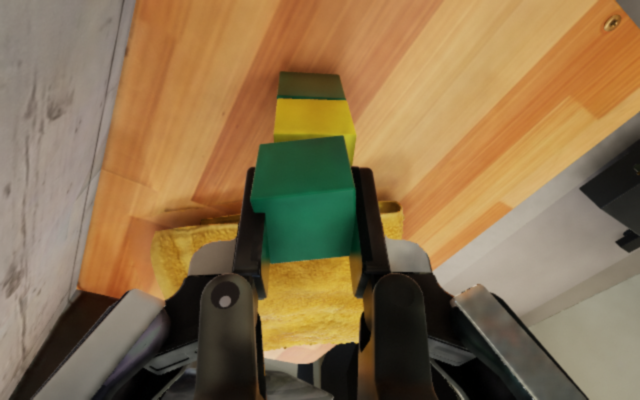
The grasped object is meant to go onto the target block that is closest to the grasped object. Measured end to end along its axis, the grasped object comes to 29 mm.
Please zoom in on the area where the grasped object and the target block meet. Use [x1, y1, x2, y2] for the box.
[220, 90, 410, 280]
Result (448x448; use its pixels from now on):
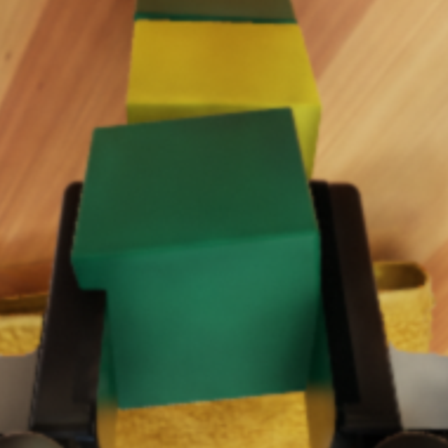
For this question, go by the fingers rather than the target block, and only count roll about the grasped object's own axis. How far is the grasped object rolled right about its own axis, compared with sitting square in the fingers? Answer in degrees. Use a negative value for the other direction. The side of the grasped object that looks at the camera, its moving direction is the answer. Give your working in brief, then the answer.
Across its leading end, its midline runs from [111, 205] to [295, 186]
Square in the fingers, that would run from [109, 195] to [295, 196]
So it's rolled about 8° left
=> -8
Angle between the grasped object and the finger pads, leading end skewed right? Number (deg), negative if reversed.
0
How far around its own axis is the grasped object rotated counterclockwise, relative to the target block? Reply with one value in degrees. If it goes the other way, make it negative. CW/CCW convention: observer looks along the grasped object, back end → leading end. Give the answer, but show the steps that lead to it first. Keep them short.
Across its leading end, its midline runs from [111, 205] to [295, 186]
Matched to the target block, that would run from [109, 194] to [295, 197]
So it's rolled about 8° counterclockwise
=> 8
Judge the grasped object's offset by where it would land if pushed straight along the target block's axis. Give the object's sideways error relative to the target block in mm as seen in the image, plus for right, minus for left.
-2.9 mm
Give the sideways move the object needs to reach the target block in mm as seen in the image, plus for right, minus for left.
+2.9 mm
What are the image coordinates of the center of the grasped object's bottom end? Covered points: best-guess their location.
[203, 196]
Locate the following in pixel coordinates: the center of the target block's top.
[221, 185]
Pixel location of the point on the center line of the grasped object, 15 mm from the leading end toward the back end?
[205, 258]
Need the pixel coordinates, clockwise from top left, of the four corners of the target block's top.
[124, 101], [324, 105], [302, 255], [132, 254]
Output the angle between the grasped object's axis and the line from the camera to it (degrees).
36
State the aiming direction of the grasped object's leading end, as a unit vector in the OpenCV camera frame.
[-0.05, -0.66, 0.75]
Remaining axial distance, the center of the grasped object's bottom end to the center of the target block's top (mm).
2.7 mm
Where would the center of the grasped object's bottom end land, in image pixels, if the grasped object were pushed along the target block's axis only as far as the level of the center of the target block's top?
[203, 186]
